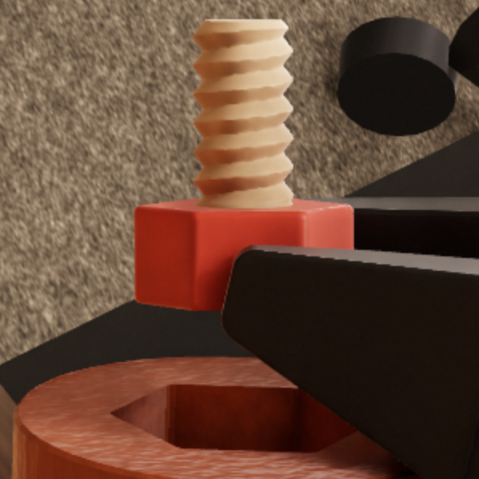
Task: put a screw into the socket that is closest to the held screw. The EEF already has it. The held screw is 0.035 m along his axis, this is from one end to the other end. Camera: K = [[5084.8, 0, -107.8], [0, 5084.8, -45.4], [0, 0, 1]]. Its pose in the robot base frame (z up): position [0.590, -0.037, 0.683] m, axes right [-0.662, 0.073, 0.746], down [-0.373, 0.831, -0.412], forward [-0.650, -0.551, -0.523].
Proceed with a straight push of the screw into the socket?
Not yet. Swing the screw's tail end 2.7° right and 10.1° closer to the camera, pivoting on its leading end. Then push it straight in.
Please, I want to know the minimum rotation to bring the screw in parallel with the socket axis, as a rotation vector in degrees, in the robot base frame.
[-8, 0, 7]
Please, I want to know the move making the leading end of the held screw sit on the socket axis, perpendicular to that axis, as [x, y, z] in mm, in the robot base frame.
[0.0, 0.2, 0.2]
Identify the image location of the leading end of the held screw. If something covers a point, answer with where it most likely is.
(244, 302)
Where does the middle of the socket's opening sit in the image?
(241, 417)
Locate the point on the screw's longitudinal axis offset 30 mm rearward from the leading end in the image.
(242, 61)
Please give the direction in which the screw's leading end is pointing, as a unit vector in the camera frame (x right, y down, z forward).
[0.01, 1.00, 0.02]
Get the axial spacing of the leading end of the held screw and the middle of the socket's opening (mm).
15 mm
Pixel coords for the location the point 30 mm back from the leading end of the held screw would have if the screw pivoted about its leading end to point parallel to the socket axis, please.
(253, 67)
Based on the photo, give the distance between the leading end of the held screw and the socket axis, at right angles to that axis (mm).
0 mm
